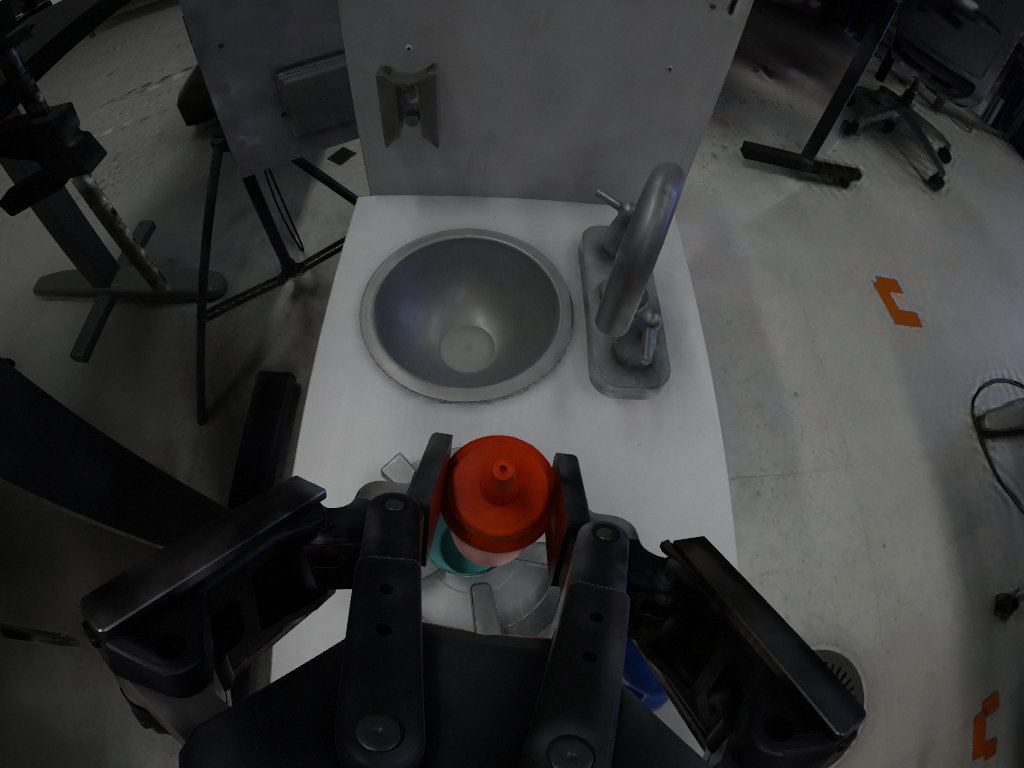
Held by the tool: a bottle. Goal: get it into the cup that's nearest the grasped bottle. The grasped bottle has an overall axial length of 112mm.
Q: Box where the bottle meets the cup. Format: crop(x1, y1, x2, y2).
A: crop(370, 380, 630, 640)
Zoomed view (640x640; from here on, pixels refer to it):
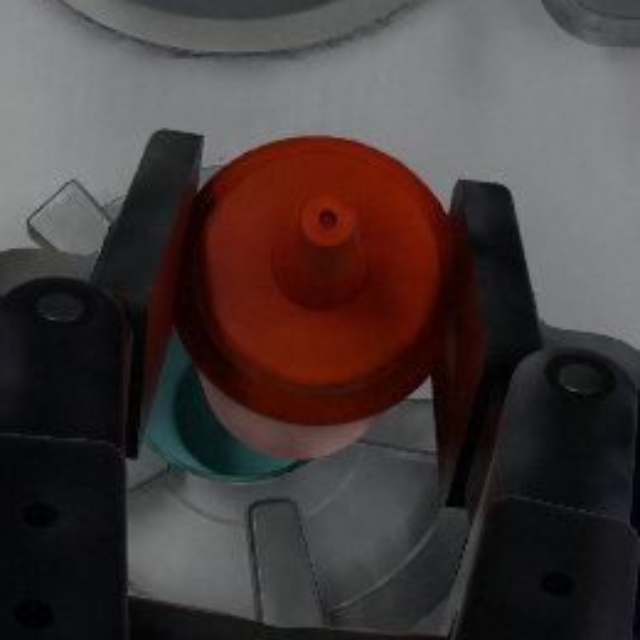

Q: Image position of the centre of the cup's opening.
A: (238, 355)

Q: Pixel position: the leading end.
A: (296, 365)

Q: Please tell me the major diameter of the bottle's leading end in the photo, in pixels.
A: 191

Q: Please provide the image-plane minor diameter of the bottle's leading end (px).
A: 185

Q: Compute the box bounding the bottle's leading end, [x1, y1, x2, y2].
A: [201, 272, 391, 459]

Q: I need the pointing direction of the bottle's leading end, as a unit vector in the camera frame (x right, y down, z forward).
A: [-0.07, 0.40, 0.92]

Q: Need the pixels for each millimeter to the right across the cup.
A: 5.3

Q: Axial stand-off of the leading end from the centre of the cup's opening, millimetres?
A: Hard to tell from nearly end-on: roughly 0 to 24 mm. A side view would settle it.

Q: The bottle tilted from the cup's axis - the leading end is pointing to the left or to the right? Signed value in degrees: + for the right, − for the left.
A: -0.5

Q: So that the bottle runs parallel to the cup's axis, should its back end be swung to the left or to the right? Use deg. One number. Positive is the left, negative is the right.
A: 0.5

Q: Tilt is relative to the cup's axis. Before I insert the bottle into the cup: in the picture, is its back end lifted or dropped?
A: Dropped

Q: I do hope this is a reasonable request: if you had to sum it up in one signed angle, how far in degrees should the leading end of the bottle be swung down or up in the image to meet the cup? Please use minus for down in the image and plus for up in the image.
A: -4.1°

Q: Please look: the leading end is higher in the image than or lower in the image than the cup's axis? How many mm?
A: 3.2 mm lower
